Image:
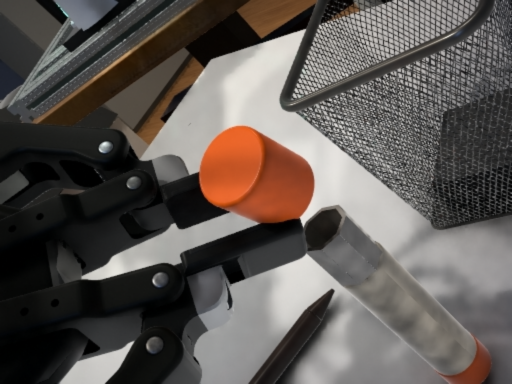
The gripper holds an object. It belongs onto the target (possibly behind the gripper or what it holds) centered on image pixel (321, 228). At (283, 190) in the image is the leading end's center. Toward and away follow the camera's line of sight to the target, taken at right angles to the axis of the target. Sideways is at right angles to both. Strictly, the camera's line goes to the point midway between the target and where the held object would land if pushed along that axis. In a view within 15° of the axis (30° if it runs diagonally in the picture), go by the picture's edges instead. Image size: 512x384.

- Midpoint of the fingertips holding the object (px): (287, 200)
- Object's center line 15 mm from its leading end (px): (254, 176)
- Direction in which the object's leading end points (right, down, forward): [0.60, 0.28, 0.75]
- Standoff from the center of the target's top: 20.1 mm
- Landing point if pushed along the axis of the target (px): (321, 228)
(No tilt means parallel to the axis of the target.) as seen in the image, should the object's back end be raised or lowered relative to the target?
it should be raised.
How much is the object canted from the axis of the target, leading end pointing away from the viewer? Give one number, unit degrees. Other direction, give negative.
22.8
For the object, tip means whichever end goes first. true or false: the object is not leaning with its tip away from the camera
false
